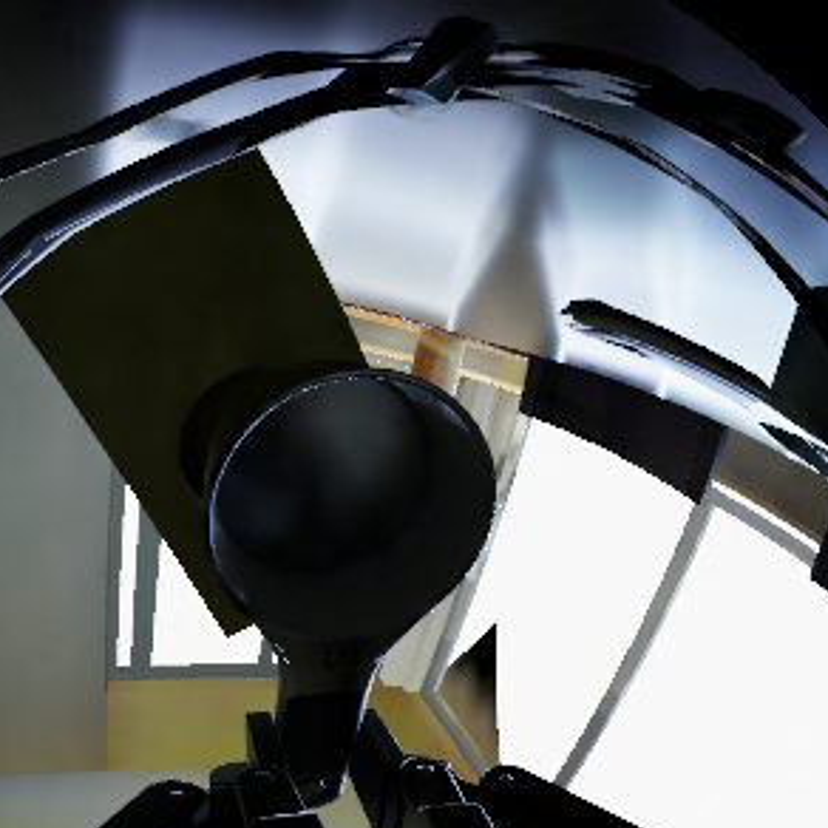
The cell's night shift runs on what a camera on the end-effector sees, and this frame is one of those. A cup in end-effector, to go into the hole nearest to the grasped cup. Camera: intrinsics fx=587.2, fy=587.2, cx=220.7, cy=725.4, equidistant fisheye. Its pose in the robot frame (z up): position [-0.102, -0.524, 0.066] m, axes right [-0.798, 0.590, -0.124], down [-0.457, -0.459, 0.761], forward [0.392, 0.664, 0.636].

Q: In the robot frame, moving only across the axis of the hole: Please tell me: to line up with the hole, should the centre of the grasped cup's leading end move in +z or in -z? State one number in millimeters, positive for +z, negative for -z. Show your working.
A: Move right ≈ 0.6 mm, along [-0.72, 0.68, -0.12]
Move down in the image ≈ 12.1 mm, along [-0.09, 0.09, 0.99]
z: 0.6 × -0.12 + 12.1 × 0.99 = 11.9 mm
=> 11.9
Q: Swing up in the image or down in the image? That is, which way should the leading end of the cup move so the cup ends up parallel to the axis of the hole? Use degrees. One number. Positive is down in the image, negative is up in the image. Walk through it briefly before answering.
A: Leading end at [322, 471]
20 mm back along its center line: [348, 506]
If it were straight, that would be at [348, 497]
The difference has a component of 8.2 px down in the image
At about 4.36 px/mm, that's 8.2 / 4.36 = 1.9 mm
Its tail end leans asin(1.9 / 20) = 5° that way, so its leading end points up in the image
=> 5
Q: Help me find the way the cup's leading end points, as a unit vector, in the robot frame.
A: [0.70, 0.71, -0.09]
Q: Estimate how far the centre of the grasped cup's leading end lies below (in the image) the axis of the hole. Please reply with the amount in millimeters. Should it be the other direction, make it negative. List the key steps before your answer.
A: Leading end at [322, 471], hole at [269, 452]
Gap along the axis ≈ 66.3 mm
Pushed straight in, it lands at [268, 419]
Its miss has a component of 32.9 px up in the image
Scale that way ≈ 2.73 px/mm
Offset = 32.9 / 2.73 = 12.1 mm
=> -12.1
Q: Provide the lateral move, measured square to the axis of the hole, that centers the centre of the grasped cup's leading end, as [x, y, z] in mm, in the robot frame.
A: [-1.5, 1.4, 11.9]
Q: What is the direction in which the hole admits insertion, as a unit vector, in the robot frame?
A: [0.69, 0.72, 0.00]
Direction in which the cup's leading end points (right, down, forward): [-0.13, -0.72, 0.69]
